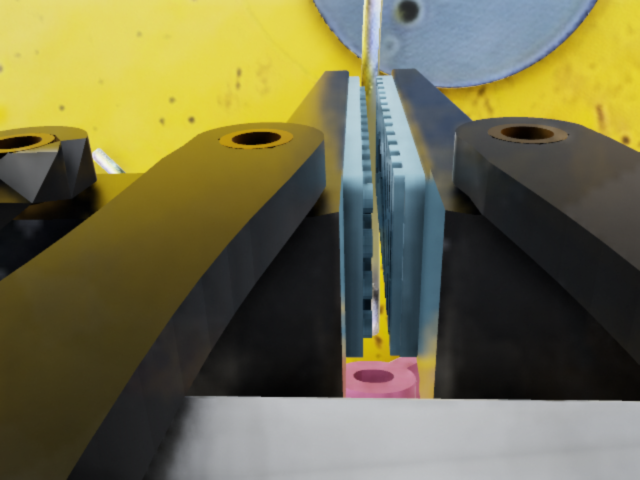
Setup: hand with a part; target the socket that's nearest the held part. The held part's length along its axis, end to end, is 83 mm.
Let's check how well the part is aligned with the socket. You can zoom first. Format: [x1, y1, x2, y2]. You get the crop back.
[260, 160, 510, 410]
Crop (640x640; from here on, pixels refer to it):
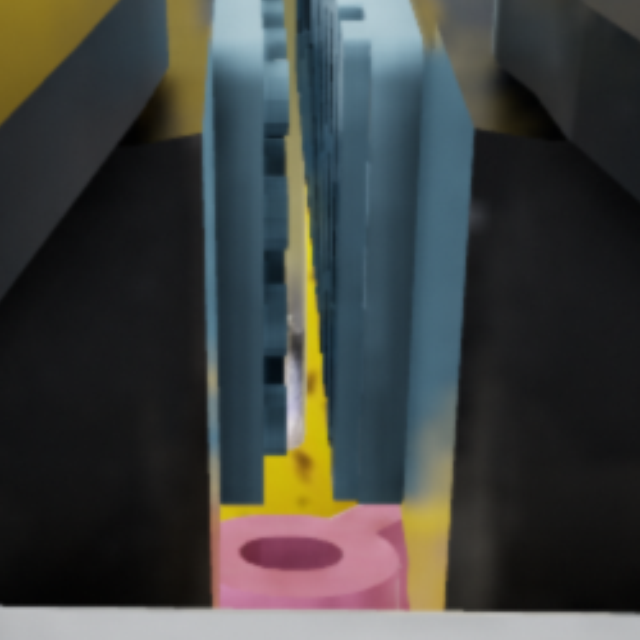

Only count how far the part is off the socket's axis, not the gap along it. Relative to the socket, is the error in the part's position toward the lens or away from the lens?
Away from the lens

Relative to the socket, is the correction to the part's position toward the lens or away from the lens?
Toward the lens

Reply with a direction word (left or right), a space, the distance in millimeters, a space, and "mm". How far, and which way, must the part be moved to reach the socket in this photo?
right 0.7 mm

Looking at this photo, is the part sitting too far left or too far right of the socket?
It's sitting too far left.

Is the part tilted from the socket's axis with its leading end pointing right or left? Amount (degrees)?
0 deg

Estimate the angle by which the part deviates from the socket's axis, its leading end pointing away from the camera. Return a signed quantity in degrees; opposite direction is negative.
16

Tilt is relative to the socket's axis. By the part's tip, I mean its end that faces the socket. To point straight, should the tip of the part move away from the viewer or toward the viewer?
toward
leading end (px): (286, 441)
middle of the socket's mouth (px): (291, 552)
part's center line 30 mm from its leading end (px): (291, 133)
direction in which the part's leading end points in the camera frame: [0.02, 0.91, 0.42]
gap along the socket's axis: 9.0 mm
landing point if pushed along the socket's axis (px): (283, 536)
